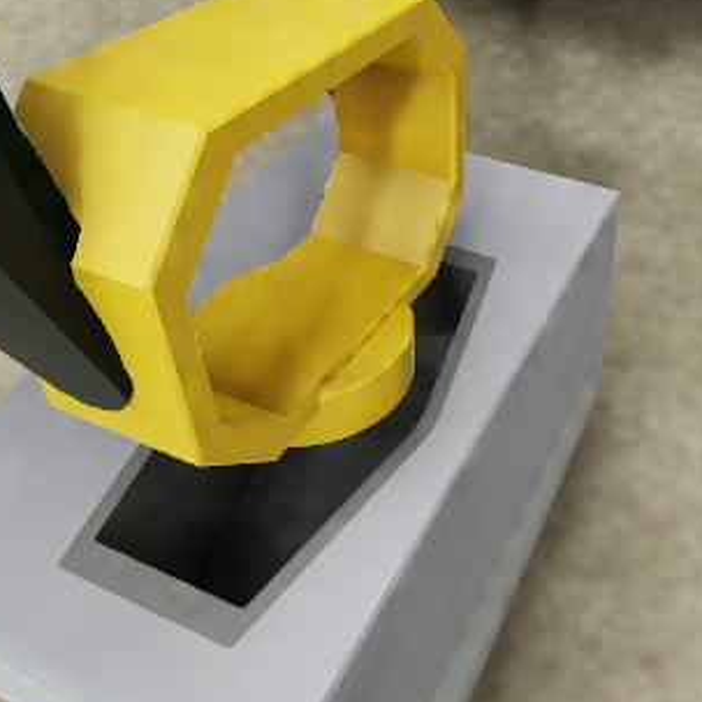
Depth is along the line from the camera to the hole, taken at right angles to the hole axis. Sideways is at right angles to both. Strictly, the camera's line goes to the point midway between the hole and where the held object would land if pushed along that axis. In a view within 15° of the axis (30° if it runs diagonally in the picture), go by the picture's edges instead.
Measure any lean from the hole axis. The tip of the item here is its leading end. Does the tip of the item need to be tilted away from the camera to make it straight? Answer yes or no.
yes
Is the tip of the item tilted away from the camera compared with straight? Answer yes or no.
no
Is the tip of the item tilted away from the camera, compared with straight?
No
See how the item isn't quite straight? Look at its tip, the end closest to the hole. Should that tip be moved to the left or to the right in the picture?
Right
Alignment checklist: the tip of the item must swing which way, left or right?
right
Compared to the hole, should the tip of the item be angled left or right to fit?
Right.
